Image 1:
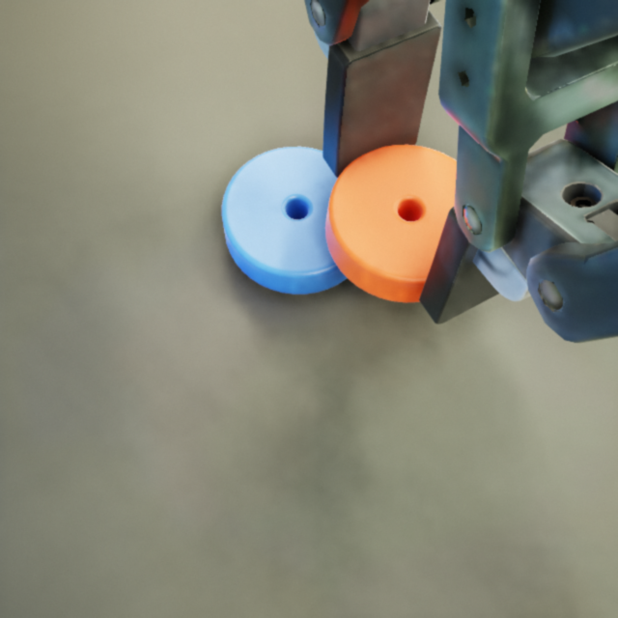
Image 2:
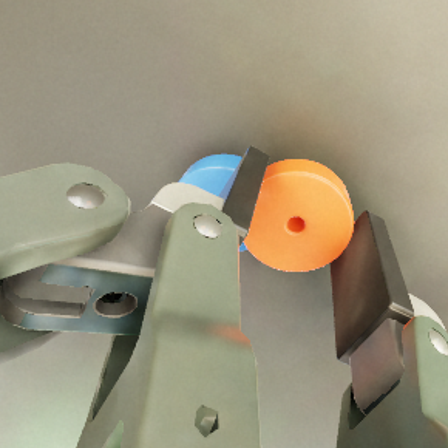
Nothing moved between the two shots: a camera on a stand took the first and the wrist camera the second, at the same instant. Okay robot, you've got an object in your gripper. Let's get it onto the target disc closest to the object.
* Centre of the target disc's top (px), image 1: [297, 208]
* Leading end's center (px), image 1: [402, 235]
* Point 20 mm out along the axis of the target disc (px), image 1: [296, 155]
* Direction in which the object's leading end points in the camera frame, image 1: [-0.06, 0.46, 0.89]
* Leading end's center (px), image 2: [296, 207]
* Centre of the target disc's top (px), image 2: [223, 212]
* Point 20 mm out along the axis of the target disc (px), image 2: [206, 255]
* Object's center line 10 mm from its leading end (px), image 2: [296, 225]
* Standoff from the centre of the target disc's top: 2.0 mm
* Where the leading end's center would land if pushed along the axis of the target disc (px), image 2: [297, 204]
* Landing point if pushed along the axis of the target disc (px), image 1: [401, 240]
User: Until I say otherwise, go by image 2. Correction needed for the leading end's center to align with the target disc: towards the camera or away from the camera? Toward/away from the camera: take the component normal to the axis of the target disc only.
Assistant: Away
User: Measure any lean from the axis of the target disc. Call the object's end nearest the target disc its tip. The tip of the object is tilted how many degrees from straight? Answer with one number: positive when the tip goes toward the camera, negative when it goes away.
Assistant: -3°
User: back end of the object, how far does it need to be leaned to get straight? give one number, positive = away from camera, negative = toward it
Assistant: +3°
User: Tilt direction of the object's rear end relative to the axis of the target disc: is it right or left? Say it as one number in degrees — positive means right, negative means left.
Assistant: 1
